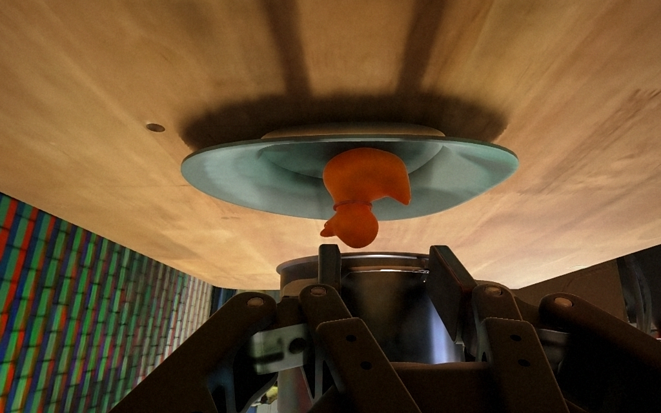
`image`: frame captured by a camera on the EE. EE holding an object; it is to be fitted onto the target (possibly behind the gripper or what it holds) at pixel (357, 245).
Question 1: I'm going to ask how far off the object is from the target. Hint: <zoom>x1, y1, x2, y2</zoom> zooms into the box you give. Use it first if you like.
<zoom>180, 93, 500, 413</zoom>
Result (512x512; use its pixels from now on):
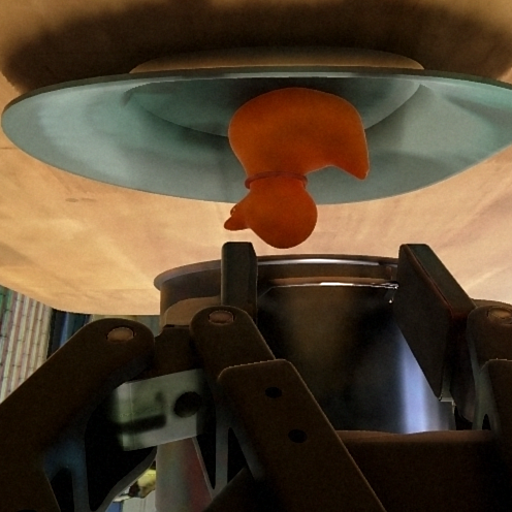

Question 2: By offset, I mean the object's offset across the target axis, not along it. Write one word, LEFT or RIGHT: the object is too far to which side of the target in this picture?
RIGHT

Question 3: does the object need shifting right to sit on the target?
no

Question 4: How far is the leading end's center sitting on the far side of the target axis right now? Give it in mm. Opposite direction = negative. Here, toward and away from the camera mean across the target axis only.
2

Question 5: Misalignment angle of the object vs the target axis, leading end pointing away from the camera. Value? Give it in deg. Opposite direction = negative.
-1

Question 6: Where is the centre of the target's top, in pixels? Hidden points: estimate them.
(283, 244)

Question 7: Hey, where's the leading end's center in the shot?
(298, 280)

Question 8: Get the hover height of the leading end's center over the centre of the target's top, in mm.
12

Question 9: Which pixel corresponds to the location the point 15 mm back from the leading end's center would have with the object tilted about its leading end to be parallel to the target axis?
(299, 326)

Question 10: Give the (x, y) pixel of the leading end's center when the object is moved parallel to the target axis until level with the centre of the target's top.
(297, 245)

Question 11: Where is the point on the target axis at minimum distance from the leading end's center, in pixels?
(284, 280)
